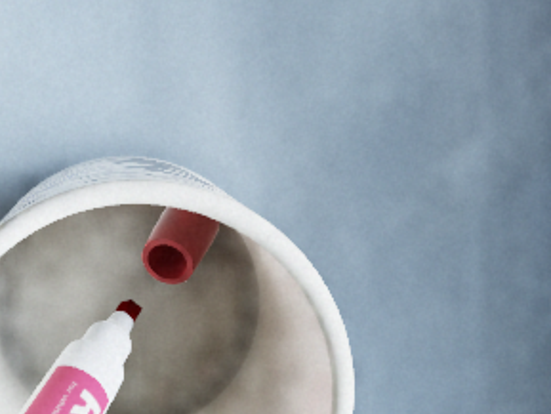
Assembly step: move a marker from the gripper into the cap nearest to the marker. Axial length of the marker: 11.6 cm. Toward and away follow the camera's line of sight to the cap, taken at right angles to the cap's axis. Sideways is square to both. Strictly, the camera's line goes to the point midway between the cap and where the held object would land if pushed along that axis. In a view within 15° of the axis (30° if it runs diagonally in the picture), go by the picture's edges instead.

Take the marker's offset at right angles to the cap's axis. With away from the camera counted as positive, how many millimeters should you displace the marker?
2.2 mm

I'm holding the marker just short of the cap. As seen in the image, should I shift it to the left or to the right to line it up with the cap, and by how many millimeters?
To the right, 1.9 mm

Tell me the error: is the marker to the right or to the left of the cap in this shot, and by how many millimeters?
To the left, 1.9 millimeters

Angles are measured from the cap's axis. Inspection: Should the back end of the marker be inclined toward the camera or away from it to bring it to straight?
The back end should be inclined 2° toward the camera.

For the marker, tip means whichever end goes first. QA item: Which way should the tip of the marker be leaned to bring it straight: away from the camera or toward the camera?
The tip should be leaned 2° away from the camera.

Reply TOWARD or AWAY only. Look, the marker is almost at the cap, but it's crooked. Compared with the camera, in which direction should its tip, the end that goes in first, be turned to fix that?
AWAY
